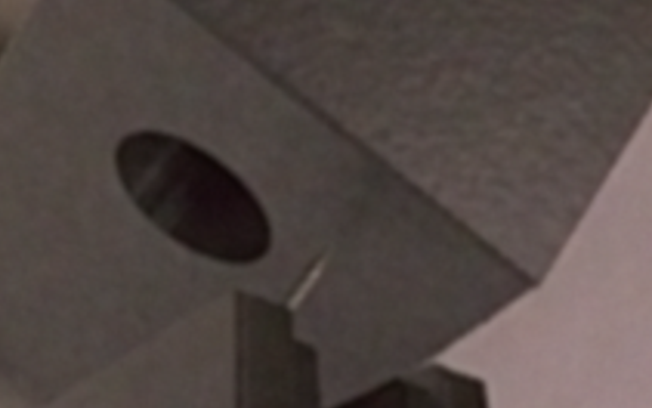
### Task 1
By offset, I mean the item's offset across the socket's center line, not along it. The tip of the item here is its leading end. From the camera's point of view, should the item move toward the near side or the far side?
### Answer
Toward the far side.
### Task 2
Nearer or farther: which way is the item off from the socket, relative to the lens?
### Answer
Nearer
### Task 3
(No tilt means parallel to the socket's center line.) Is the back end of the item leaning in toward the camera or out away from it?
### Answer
away
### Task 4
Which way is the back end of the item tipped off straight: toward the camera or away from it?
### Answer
The back end is tipped away from the camera.
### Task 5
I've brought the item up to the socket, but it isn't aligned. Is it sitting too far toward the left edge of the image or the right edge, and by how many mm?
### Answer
The right edge, 9.4 mm
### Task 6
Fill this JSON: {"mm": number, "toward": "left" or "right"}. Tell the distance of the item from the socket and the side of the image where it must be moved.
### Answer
{"mm": 9.4, "toward": "left"}
